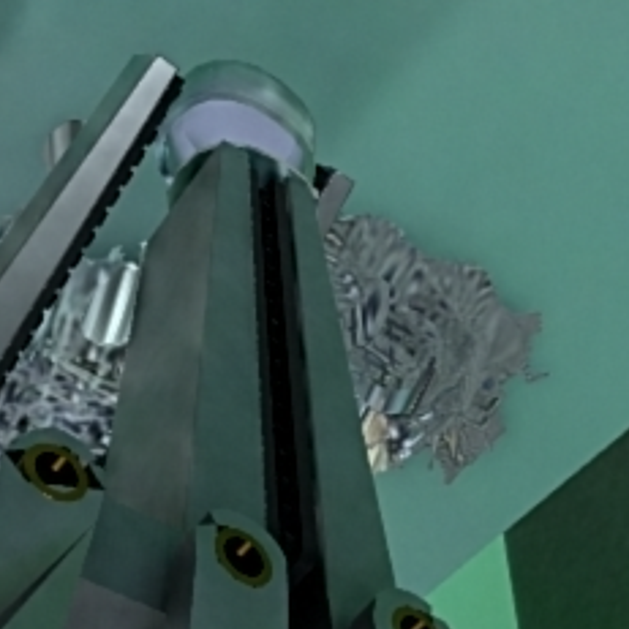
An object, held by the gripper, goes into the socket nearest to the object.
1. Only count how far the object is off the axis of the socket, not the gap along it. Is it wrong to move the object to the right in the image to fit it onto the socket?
Yes
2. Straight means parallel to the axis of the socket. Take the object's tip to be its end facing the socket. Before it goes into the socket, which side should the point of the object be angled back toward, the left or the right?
It should be angled back toward the right.
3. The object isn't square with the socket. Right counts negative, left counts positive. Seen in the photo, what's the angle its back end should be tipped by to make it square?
4°
